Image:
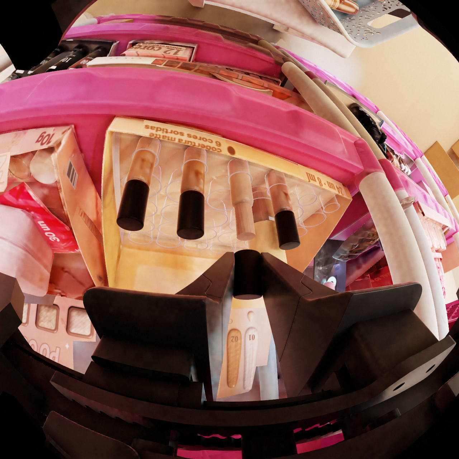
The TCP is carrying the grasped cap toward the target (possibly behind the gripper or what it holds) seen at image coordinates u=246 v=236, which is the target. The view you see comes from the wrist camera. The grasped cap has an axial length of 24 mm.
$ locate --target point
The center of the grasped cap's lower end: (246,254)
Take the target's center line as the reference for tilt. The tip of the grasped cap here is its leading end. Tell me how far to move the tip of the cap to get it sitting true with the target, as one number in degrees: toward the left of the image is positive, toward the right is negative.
4°
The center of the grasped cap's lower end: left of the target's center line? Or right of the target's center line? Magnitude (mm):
0.5 mm left
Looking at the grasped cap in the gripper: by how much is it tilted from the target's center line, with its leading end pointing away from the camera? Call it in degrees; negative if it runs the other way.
+3
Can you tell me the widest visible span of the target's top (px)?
19
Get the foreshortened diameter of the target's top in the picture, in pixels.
8
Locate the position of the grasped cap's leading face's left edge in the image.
(233,255)
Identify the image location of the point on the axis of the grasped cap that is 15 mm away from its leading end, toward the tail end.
(247,281)
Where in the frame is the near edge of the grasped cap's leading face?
(246,248)
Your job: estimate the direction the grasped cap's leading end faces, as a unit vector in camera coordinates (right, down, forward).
[0.01, -0.86, 0.51]
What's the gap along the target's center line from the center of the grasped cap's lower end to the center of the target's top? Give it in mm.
12.2 mm
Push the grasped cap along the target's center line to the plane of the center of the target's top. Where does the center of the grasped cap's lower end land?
(244,234)
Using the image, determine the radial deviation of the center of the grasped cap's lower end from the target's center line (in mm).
3.0
